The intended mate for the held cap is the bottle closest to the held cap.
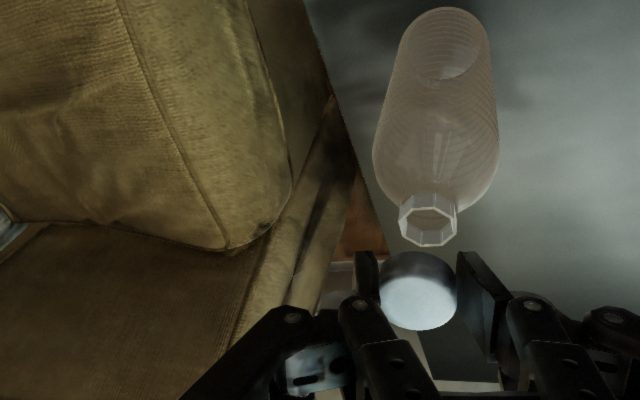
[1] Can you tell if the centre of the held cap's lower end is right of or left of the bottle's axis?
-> left
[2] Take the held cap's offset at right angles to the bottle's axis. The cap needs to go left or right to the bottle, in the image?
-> Right
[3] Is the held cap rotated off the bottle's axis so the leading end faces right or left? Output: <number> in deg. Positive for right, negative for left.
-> -0.5
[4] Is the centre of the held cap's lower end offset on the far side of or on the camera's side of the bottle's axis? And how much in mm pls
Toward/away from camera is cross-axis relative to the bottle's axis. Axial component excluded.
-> far side, 3.6 mm
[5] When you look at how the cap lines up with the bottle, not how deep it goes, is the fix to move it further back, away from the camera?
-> No
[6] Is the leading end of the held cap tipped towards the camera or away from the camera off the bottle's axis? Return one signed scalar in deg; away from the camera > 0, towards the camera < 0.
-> 6.6
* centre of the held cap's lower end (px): (415, 280)
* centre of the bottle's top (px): (427, 227)
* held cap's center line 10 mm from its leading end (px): (414, 298)
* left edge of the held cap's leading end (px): (377, 275)
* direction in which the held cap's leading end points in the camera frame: [0.23, -0.55, 0.80]
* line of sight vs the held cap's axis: 43.9°
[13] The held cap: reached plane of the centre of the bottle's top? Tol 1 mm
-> no
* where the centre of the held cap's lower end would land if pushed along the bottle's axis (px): (419, 233)
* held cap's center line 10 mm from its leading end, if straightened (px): (414, 300)
